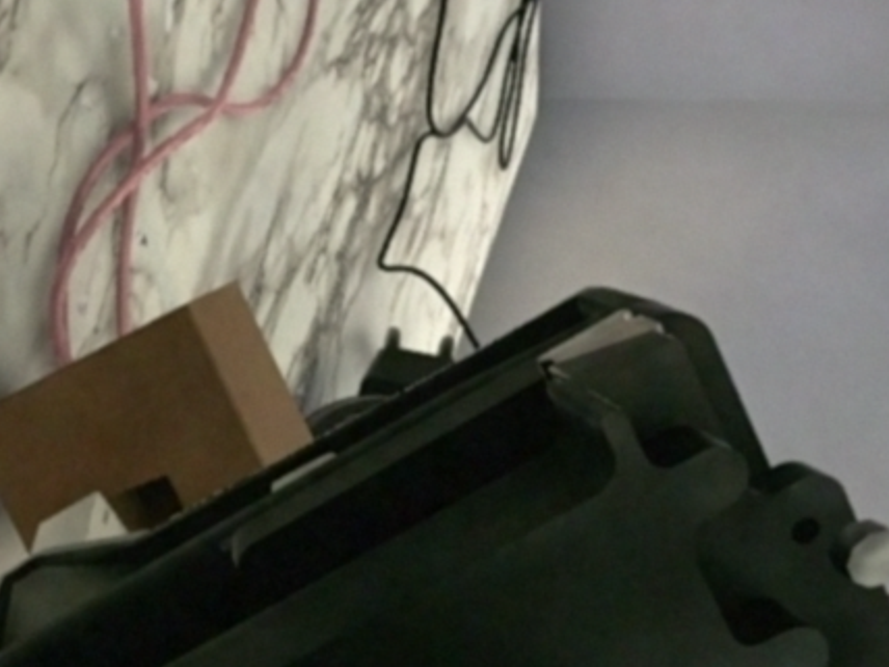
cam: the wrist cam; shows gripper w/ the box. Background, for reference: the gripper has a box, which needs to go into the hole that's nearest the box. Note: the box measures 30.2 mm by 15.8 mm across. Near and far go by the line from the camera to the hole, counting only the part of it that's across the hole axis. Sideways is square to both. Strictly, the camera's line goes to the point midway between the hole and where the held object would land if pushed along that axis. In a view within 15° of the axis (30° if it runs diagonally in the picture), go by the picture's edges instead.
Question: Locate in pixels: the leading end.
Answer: [106, 558]

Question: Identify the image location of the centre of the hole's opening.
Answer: [166, 550]

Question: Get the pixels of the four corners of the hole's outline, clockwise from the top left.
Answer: [103, 499], [166, 474], [231, 604], [165, 622]

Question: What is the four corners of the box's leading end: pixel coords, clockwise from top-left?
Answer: [39, 523], [98, 490], [172, 592], [114, 623]

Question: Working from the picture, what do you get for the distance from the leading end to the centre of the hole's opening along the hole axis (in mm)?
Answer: 19.9 mm

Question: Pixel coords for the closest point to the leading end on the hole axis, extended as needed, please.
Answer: [125, 586]

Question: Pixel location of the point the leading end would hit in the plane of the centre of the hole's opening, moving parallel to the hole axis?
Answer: [148, 525]

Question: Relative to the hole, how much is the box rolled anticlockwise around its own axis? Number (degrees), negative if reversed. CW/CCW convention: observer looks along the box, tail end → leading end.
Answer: 2

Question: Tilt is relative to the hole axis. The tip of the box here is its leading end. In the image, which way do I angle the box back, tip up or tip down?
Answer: Tip down

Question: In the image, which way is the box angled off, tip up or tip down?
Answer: Tip up

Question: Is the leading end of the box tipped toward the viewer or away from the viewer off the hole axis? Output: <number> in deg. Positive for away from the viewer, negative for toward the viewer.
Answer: 17

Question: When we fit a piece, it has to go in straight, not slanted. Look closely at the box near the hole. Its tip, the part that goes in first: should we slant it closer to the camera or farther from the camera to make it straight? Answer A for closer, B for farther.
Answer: A
